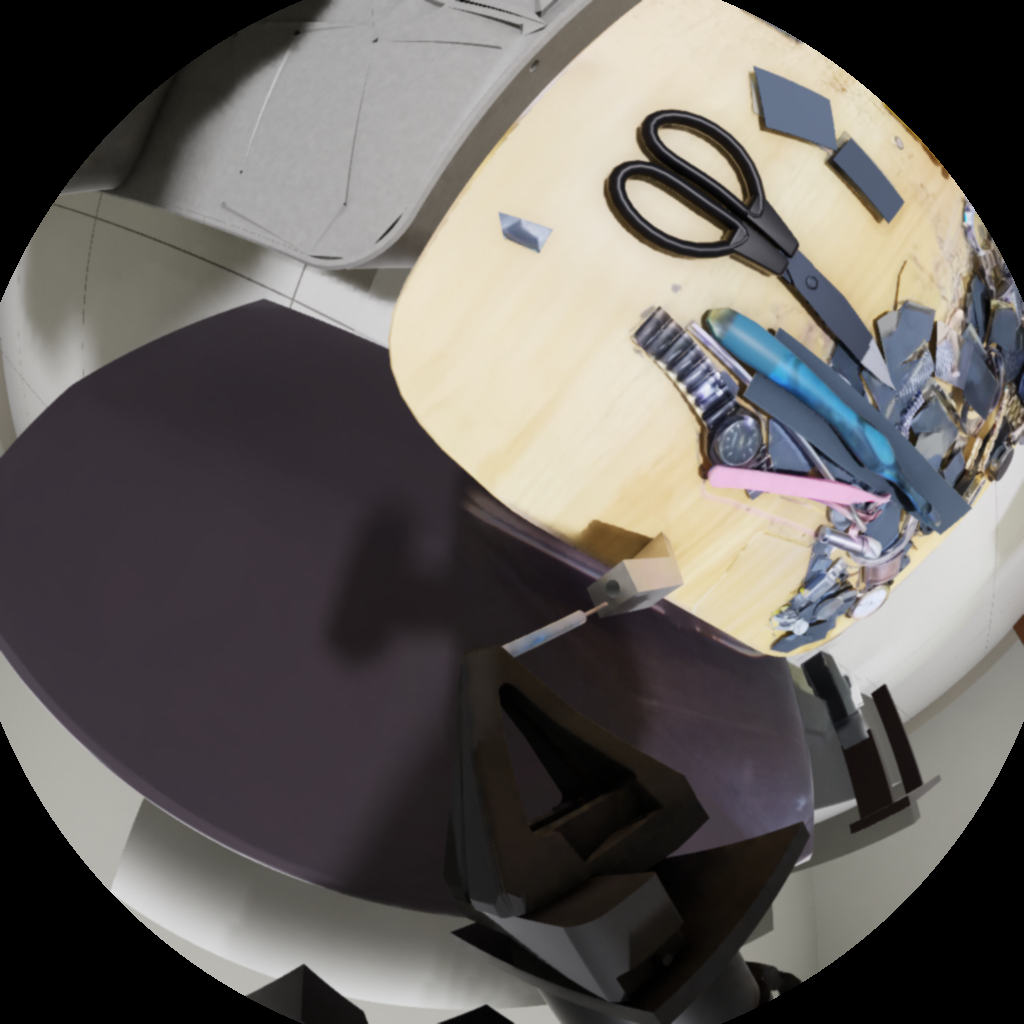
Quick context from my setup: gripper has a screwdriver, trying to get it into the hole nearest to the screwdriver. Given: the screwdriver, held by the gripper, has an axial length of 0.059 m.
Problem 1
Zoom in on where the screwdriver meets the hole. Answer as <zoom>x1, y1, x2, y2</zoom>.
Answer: <zoom>550, 540, 670, 660</zoom>
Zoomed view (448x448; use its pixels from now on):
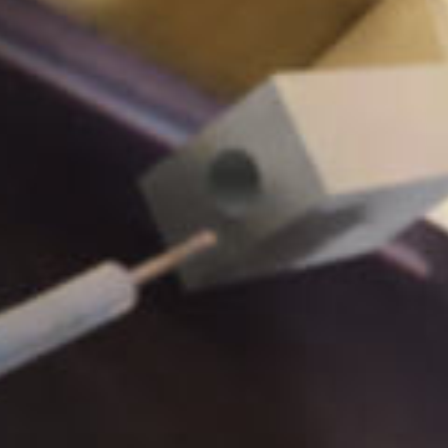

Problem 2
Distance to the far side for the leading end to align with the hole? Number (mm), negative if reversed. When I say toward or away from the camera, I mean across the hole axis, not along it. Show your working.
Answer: Leading end at (211, 238), hole at (233, 181)
Gap along the axis ≈ 9.7 mm
Pushed straight in, it lands at (264, 228)
Its miss has a component of 24.0 px to the near side
Scale that way ≈ 6.65 px/mm
Offset = 24.0 / 6.65 = 3.6 mm
So: 3.6

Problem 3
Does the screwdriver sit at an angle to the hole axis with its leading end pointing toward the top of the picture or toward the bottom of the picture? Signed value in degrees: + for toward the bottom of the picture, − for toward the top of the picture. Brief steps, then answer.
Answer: Leading end at (211, 238)
20 mm back along its center line: (79, 305)
If it were straight, that would be at (85, 259)
The difference has a component of 45.9 px toward the bottom of the picture
At about 9.69 px/mm, that's 45.9 / 9.69 = 4.7 mm
Its rear end leans asin(4.7 / 20) = 14° that way, so its leading end points toward the top of the picture
So: -14

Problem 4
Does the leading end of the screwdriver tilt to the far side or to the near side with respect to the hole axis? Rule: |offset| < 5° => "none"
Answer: near side

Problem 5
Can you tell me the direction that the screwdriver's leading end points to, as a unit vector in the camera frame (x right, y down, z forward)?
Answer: [0.82, -0.20, 0.53]
